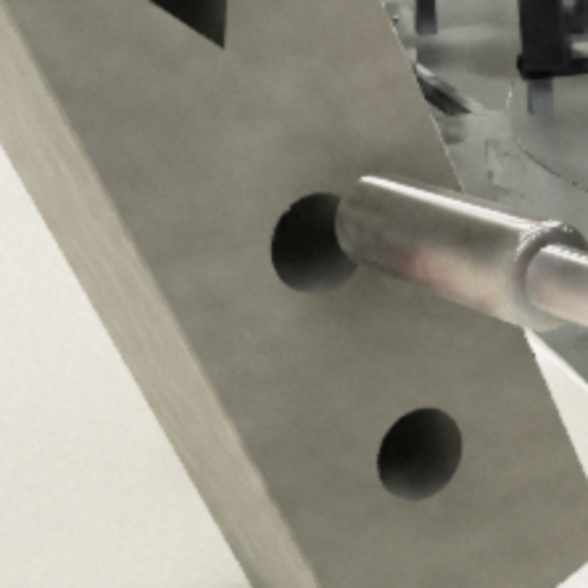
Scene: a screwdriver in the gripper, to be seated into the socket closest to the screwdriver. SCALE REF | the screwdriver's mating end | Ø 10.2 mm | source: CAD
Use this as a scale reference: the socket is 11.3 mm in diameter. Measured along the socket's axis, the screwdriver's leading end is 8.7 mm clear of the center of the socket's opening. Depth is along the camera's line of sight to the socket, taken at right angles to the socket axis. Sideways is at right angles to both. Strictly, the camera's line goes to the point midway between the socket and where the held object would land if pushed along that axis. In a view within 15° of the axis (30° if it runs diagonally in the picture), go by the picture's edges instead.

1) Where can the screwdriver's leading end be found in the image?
(377, 220)

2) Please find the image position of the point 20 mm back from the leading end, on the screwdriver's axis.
(475, 253)

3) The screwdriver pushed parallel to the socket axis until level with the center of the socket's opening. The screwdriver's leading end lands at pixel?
(338, 203)

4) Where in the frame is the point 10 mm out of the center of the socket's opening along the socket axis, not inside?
(362, 265)

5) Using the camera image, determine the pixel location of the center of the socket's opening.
(318, 244)

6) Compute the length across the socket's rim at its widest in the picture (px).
105 px

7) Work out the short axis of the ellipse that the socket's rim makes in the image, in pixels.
91 px

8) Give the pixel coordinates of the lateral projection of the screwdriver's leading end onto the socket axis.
(356, 262)

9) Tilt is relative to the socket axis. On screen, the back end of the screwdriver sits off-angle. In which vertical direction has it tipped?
Up

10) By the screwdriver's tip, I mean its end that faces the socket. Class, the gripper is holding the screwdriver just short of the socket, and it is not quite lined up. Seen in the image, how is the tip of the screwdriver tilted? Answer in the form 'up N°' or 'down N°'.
down 2°

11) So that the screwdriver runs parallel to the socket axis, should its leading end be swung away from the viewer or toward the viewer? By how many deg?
toward, 2 degrees

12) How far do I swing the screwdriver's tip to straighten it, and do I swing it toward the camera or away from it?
2°, toward the camera

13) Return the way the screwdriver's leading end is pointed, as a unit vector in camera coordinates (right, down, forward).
[-0.55, -0.18, 0.81]

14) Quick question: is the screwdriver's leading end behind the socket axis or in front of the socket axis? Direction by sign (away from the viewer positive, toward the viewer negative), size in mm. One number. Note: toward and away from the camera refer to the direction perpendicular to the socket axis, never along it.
0.1

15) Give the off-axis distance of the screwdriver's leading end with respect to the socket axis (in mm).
4.9 mm
